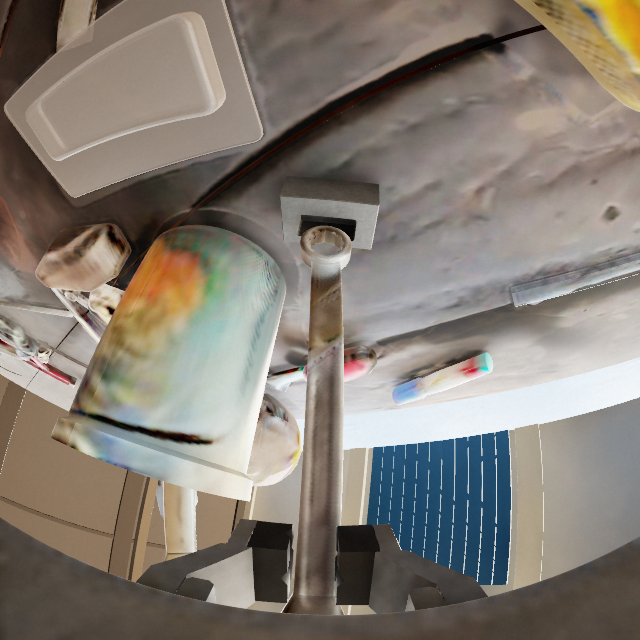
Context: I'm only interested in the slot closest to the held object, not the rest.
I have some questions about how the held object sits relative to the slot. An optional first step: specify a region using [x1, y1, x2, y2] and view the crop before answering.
[220, 160, 460, 400]
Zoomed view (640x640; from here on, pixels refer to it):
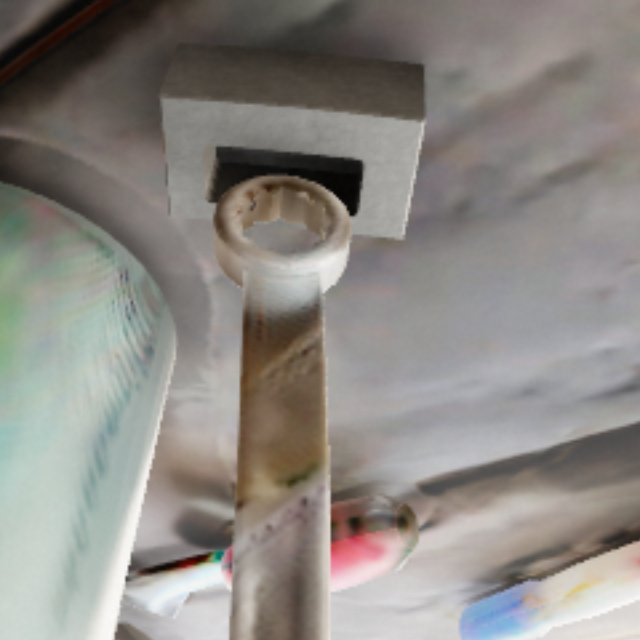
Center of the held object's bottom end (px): (280, 190)
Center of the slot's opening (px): (282, 181)
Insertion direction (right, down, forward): [0.12, -0.83, 0.54]
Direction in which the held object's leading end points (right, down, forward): [0.03, -0.84, 0.54]
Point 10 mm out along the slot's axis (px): (275, 220)
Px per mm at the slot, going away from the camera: 4.3
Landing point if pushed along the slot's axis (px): (282, 179)
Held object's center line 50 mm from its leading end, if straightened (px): (239, 437)
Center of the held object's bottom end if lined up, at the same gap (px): (280, 192)
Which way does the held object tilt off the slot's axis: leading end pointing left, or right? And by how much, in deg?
Left, 5°
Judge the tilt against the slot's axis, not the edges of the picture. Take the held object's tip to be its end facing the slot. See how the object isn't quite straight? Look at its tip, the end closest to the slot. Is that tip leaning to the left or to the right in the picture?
Left
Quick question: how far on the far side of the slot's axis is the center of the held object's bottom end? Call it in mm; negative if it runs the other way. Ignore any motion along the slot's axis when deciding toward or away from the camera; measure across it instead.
-0.5
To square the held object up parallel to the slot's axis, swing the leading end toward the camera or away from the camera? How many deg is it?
Toward, 1°
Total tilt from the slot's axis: 5°
